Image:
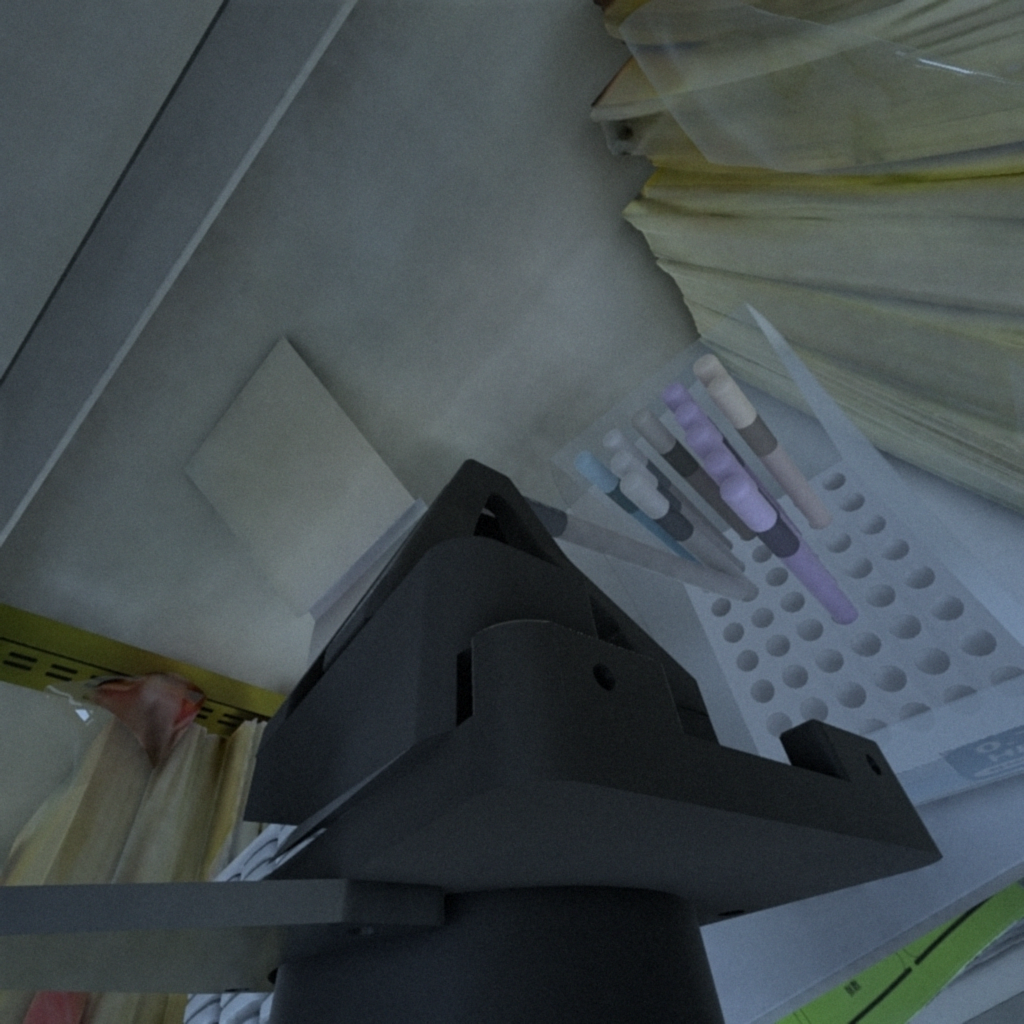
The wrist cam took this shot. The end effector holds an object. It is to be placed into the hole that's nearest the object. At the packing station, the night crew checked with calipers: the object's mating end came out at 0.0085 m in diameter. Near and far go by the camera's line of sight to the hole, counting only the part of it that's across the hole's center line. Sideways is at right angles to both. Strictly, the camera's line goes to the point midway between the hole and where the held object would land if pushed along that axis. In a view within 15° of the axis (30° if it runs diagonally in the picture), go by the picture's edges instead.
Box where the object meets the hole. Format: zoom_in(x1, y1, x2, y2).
zoom_in(670, 550, 780, 660)
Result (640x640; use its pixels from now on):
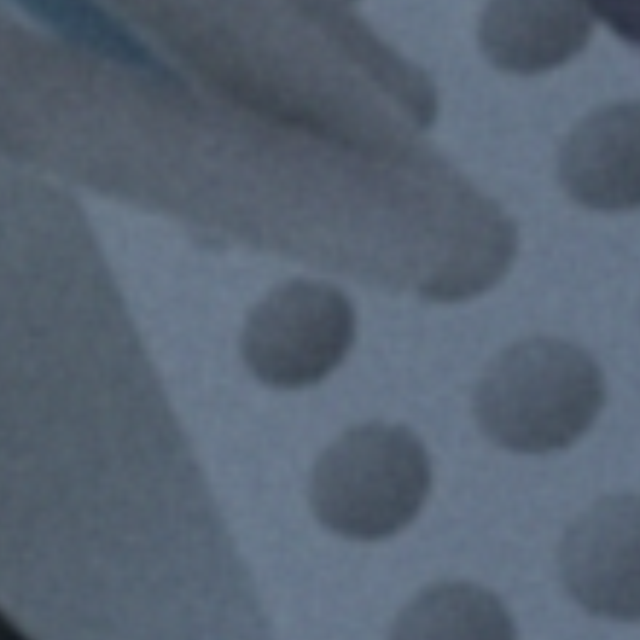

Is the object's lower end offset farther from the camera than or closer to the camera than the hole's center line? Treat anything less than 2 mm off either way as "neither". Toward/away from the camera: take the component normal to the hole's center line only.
Farther

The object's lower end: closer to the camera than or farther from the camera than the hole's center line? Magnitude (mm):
Farther, 4 mm

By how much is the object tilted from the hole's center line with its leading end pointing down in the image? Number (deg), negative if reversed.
-12.7

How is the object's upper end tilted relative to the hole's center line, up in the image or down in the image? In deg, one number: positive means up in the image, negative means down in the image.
-12.7

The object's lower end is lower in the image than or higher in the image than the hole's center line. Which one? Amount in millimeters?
Higher, 2 mm

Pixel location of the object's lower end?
(401, 238)

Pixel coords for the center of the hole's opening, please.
(534, 391)

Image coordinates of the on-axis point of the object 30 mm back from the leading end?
(139, 141)

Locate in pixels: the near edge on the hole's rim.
(583, 435)

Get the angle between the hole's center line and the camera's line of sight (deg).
30.8°

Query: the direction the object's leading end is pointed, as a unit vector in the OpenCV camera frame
[0.80, 0.29, 0.53]

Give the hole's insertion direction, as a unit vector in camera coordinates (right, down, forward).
[0.69, 0.49, 0.54]

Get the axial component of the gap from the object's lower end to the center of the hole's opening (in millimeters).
19 mm

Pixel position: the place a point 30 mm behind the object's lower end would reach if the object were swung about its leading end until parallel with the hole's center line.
(192, 51)

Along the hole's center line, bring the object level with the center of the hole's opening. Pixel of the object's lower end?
(517, 342)
